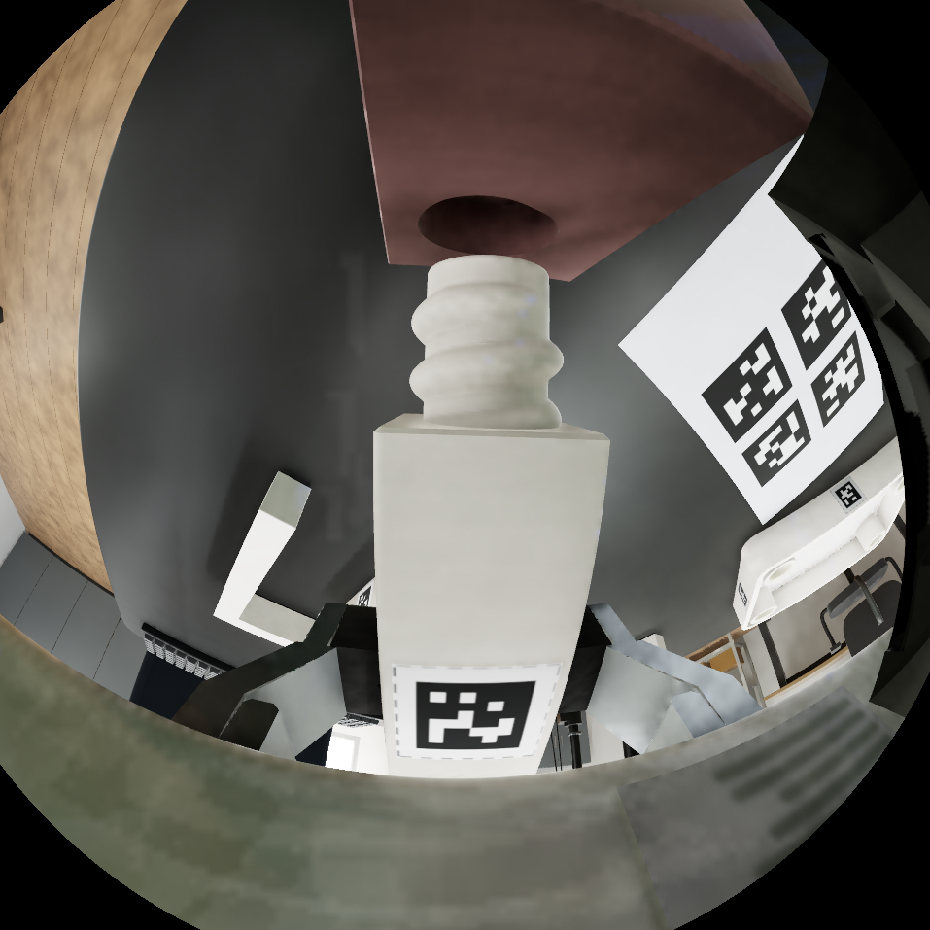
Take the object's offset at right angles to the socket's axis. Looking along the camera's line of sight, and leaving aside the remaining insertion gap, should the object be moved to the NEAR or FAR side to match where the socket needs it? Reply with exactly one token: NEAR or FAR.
FAR
